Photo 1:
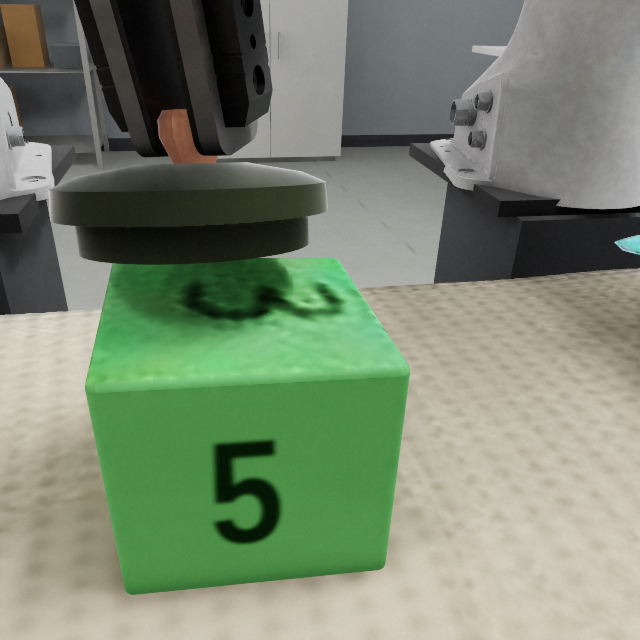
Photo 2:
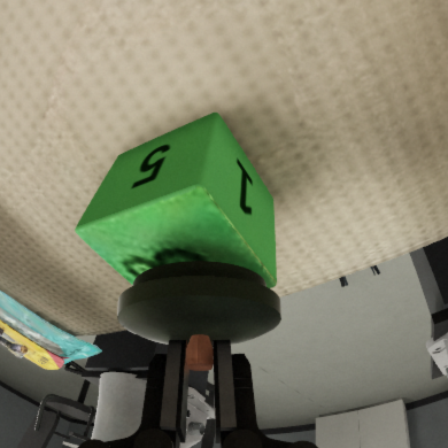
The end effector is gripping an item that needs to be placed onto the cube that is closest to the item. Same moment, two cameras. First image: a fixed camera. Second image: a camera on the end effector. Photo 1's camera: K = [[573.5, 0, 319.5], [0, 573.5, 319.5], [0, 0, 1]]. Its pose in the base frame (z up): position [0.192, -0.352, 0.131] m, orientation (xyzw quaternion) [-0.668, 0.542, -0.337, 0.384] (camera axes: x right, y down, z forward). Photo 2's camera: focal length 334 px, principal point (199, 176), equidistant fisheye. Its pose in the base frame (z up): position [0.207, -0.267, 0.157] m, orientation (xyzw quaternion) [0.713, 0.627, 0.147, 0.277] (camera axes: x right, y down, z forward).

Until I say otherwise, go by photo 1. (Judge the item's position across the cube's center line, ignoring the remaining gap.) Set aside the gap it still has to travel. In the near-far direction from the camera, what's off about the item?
It's too far from the camera.

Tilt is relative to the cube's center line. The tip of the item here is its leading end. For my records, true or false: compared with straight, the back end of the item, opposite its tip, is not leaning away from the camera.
False

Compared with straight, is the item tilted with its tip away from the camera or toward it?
It's tilted with its tip toward the camera.

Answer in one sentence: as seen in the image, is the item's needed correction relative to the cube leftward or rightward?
Its needed correction is rightward.

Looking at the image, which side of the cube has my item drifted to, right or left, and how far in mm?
Left, 9.4 mm
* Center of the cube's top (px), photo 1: (239, 302)
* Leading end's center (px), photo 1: (198, 245)
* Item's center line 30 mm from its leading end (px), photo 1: (188, 120)
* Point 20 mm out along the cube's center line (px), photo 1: (236, 227)
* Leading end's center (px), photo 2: (199, 292)
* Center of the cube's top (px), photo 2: (174, 262)
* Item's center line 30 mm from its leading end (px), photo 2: (199, 361)
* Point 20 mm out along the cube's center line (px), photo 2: (165, 299)
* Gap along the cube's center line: 12.2 mm
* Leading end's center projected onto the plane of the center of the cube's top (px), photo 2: (203, 270)
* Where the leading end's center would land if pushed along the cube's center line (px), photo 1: (201, 288)

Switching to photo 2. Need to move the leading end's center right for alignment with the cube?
No

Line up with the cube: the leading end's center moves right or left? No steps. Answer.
Left
